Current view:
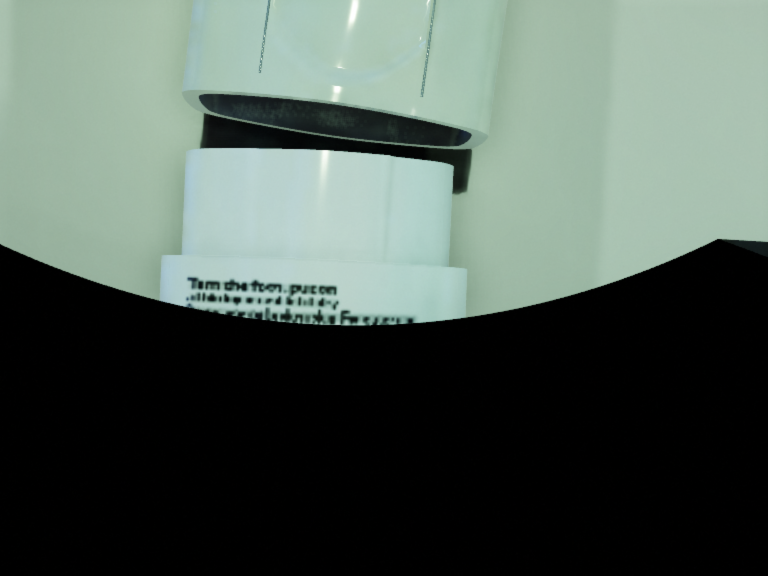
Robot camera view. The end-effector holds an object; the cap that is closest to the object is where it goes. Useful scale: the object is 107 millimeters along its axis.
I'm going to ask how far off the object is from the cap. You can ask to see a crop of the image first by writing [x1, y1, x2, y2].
[100, 0, 570, 470]
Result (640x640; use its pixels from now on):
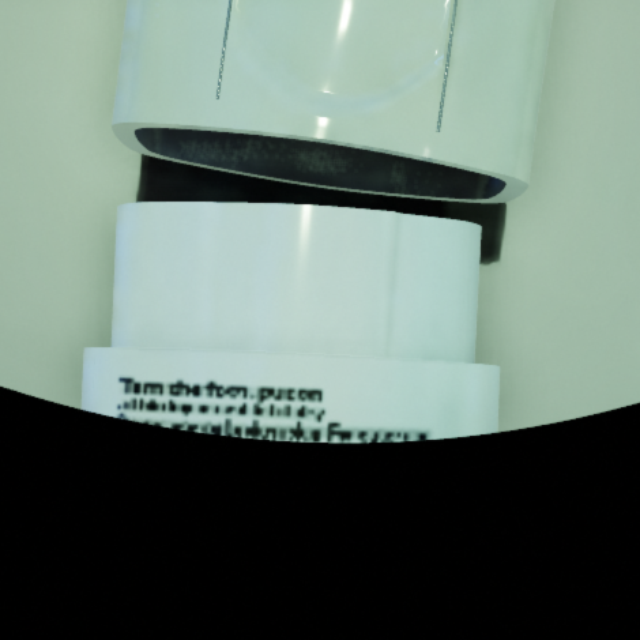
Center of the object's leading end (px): (301, 223)
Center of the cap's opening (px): (323, 165)
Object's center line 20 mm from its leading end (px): (294, 401)
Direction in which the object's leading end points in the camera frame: [0.04, -1.00, 0.02]
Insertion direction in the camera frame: [0.13, -0.99, -0.01]
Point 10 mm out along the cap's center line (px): (311, 255)
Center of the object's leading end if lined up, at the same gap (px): (315, 223)

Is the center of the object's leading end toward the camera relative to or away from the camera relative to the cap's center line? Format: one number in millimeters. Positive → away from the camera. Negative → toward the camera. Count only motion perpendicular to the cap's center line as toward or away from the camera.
1.8

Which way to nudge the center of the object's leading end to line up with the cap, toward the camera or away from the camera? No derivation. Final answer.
Toward

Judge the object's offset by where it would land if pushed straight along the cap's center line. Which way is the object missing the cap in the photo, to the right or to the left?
It's missing it to the left.

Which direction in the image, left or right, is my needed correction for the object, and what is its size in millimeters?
Right, 1.6 mm

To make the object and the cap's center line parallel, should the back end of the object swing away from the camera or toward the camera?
Away

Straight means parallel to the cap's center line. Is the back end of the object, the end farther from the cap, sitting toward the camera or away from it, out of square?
Toward the camera

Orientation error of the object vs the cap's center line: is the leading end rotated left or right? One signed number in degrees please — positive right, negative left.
-5
